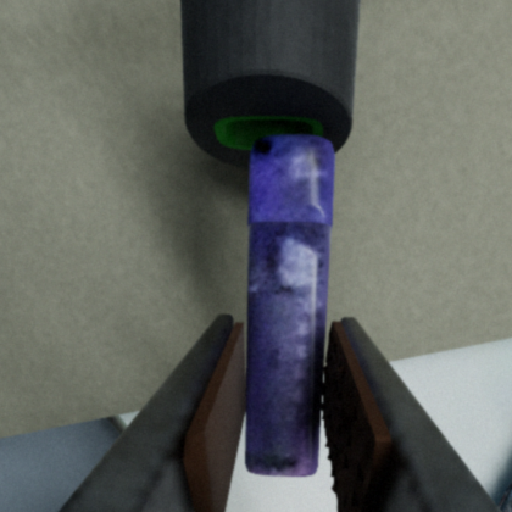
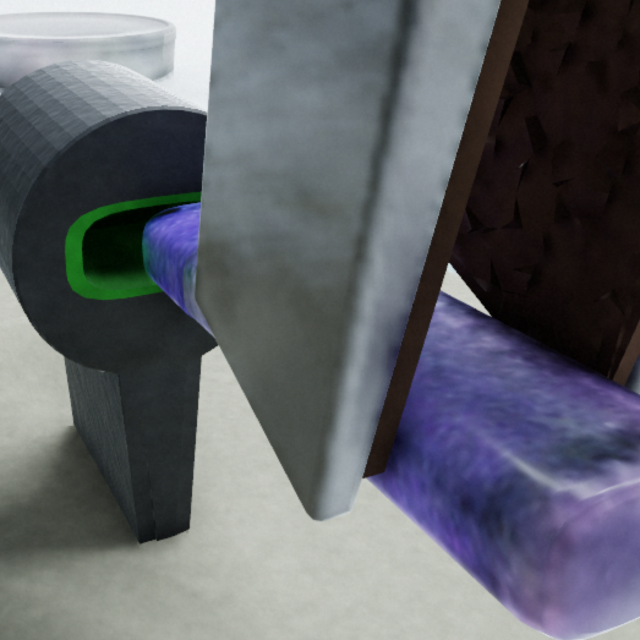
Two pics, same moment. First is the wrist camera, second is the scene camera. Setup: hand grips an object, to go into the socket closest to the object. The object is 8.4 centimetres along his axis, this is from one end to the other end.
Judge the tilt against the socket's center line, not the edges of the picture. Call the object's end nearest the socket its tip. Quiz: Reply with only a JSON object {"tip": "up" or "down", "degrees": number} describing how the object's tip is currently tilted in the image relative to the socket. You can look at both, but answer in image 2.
{"tip": "down", "degrees": 3.7}
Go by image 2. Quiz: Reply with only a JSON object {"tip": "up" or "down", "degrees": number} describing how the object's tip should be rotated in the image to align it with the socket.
{"tip": "up", "degrees": 3.7}
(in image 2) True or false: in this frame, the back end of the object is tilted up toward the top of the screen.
True
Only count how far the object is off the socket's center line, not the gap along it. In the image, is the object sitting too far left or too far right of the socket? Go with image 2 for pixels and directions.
Right
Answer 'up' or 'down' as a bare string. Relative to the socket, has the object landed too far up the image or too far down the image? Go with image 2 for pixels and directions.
up
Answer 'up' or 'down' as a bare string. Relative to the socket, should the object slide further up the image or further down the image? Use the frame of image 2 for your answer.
down
